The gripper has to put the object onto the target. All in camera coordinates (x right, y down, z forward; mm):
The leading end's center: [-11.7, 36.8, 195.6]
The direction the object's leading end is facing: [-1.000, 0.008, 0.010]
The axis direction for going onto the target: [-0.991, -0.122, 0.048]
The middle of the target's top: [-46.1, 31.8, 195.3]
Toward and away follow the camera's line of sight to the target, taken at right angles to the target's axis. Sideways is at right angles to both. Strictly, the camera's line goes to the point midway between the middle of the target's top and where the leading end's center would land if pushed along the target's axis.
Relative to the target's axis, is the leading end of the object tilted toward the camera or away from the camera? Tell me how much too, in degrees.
Toward, 1°
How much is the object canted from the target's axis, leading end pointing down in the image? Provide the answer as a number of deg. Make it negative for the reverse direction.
8
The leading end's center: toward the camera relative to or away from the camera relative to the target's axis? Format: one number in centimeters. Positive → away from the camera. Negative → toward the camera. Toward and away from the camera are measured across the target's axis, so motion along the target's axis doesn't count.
0.20
